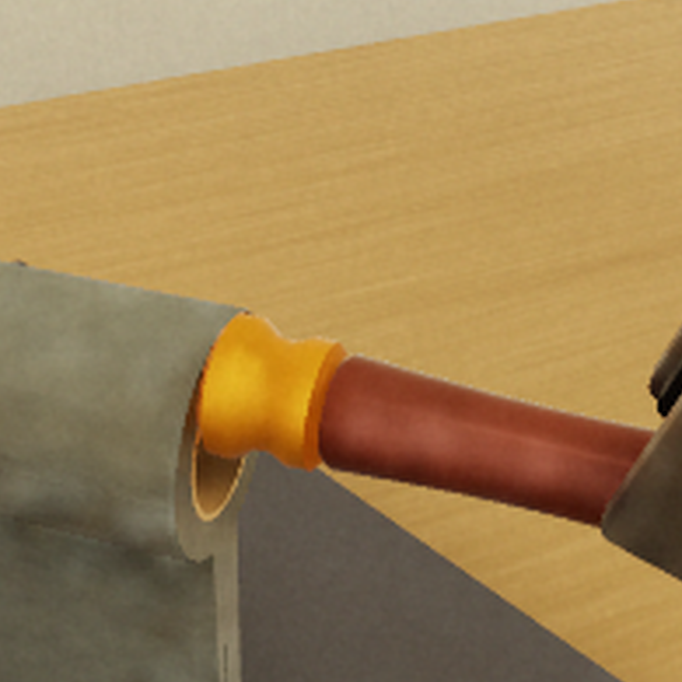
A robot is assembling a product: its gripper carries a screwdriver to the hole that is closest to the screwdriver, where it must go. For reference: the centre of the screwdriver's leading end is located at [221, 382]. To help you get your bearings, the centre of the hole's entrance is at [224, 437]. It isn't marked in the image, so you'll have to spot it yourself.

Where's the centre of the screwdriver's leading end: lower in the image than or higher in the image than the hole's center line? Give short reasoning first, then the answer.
Leading end at [221, 382], hole at [224, 437]
Gap along the axis ≈ 1.4 mm
Pushed straight in, it lands at [205, 378]
Its miss has a component of 53.0 px up in the image
Scale that way ≈ 12.05 px/mm
Offset = 53.0 / 12.05 = 4.4 mm
Final answer: Higher
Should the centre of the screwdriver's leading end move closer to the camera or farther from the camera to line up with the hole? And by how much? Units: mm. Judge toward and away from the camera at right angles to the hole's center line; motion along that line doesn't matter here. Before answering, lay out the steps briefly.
Leading end at [221, 382], hole at [224, 437]
Gap along the axis ≈ 1.4 mm
Pushed straight in, it lands at [205, 378]
Its miss has a component of 30.8 px closer to the camera
Scale that way ≈ 3.83 px/mm
Offset = 30.8 / 3.83 = 8.0 mm
Final answer: 8.0 mm farther
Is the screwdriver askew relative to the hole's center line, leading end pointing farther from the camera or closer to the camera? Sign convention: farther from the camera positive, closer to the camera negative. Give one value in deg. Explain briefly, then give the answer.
If it were straight, the screwdriver would be seen about 72° from end-on
It's seen about 72° from end-on
Its back end leans 72 - 72 = 0°
Final answer: 0
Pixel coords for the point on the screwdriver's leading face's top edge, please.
[238, 311]
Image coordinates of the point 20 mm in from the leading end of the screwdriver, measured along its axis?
[462, 439]
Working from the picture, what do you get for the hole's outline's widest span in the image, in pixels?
157
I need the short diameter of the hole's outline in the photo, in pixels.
49
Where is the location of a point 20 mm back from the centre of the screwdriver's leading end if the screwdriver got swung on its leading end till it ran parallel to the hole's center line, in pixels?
[463, 432]
